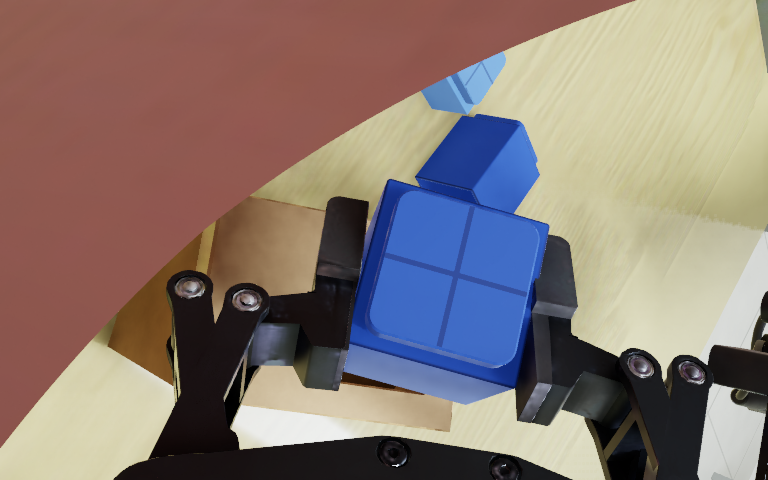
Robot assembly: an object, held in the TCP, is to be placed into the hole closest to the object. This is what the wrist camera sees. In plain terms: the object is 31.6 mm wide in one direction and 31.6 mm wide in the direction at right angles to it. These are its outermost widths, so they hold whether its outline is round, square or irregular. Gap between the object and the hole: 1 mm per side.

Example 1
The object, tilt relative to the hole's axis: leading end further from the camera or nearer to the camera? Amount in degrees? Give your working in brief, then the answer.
Leading end at (416, 317)
30 mm back along its center line: (441, 290)
If it were straight, that would be at (468, 314)
The difference has a component of 23.5 px nearer to the camera
At about 4.94 px/mm, that's 23.5 / 4.94 = 4.8 mm
Its back end leans asin(4.8 / 30) = 9° that way, so its leading end points further from the camera
So: Further, 9 degrees
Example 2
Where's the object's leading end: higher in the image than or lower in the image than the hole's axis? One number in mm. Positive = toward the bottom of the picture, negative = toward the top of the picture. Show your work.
Leading end at (416, 317), hole at (374, 322)
Gap along the axis ≈ 33.6 mm
Pushed straight in, it lands at (373, 319)
Its miss has a component of 2.2 px toward the top of the picture
Scale that way ≈ 3.86 px/mm
Offset = 2.2 / 3.86 = 0.6 mm
So: -0.6
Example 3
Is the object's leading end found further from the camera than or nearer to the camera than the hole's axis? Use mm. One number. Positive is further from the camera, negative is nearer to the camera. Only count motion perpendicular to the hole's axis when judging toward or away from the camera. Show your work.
Leading end at (416, 317), hole at (374, 322)
Gap along the axis ≈ 33.6 mm
Pushed straight in, it lands at (373, 319)
Its miss has a component of 0.2 px nearer to the camera
Scale that way ≈ 3.69 px/mm
Offset = 0.2 / 3.69 = 0.1 mm
So: -0.1
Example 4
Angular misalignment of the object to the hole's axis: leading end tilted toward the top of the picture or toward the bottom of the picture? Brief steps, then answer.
Leading end at (416, 317)
30 mm back along its center line: (441, 290)
If it were straight, that would be at (468, 314)
The difference has a component of 25.6 px toward the top of the picture
At about 5.32 px/mm, that's 25.6 / 5.32 = 4.8 mm
Its back end leans asin(4.8 / 30) = 9° that way, so its leading end points toward the bottom of the picture
So: Down
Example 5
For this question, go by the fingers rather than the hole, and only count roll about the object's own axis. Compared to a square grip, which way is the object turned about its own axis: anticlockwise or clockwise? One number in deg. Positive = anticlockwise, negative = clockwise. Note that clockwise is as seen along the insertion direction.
-6
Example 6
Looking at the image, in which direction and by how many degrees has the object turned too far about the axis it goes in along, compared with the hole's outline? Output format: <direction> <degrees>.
clockwise 8
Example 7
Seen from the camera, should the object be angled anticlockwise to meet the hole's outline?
Yes
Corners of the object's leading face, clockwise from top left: (365, 232), (498, 270), (468, 405), (328, 367)
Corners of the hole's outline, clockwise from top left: (321, 247), (442, 269), (425, 395), (301, 377)
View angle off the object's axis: 14 degrees
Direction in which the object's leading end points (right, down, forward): [-0.12, 0.26, 0.96]
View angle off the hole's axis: 16 degrees
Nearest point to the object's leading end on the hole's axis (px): (416, 320)
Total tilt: 13 degrees
